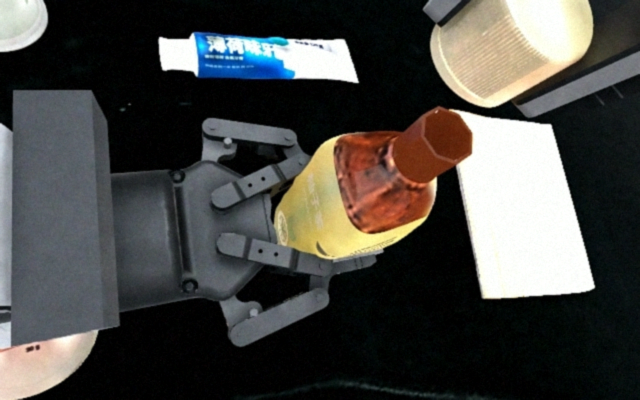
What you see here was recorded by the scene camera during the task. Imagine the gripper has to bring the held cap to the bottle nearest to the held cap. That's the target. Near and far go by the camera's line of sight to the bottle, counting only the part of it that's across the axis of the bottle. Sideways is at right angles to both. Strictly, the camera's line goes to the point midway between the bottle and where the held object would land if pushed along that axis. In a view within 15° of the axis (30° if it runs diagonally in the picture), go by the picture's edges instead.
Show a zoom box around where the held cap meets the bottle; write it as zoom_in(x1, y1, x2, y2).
zoom_in(250, 0, 600, 350)
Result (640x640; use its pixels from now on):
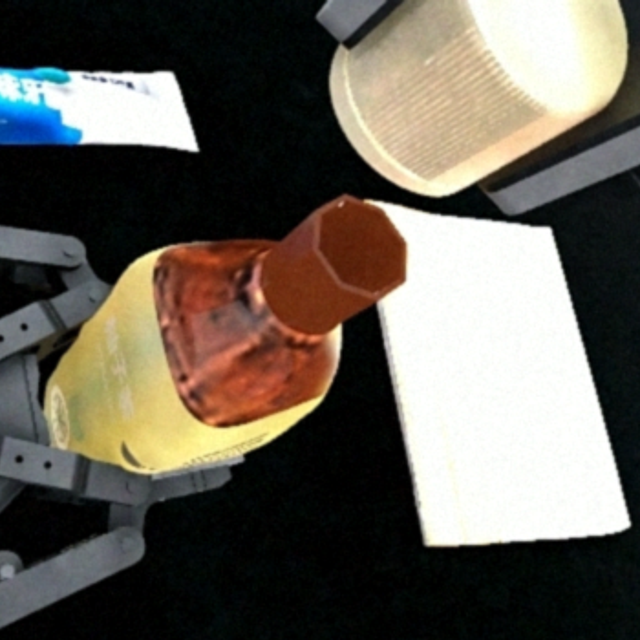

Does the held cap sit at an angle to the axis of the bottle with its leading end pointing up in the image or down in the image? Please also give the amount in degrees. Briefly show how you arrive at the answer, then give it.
Leading end at [405, 109]
20 mm back along its center line: [515, 33]
If it were straight, that would be at [508, 14]
The difference has a component of 19.5 px down in the image
At about 7.37 px/mm, that's 19.5 / 7.37 = 2.6 mm
Its back end leans asin(2.6 / 20) = 7° that way, so its leading end points up in the image
=> up, 7°

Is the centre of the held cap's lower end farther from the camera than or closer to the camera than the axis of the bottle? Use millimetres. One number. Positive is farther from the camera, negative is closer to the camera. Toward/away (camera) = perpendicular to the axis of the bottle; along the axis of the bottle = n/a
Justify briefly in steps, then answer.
Leading end at [405, 109], bottle at [361, 246]
Gap along the axis ≈ 31.1 mm
Pushed straight on, it lands at [300, 206]
Its miss has a component of 21.8 px closer to the camera
Scale that way ≈ 3.57 px/mm
Offset = 21.8 / 3.57 = 6.1 mm
=> -6.1
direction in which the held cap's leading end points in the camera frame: [-0.35, 0.15, 0.92]
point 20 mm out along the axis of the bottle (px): [431, 196]
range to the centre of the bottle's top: 14.7 cm
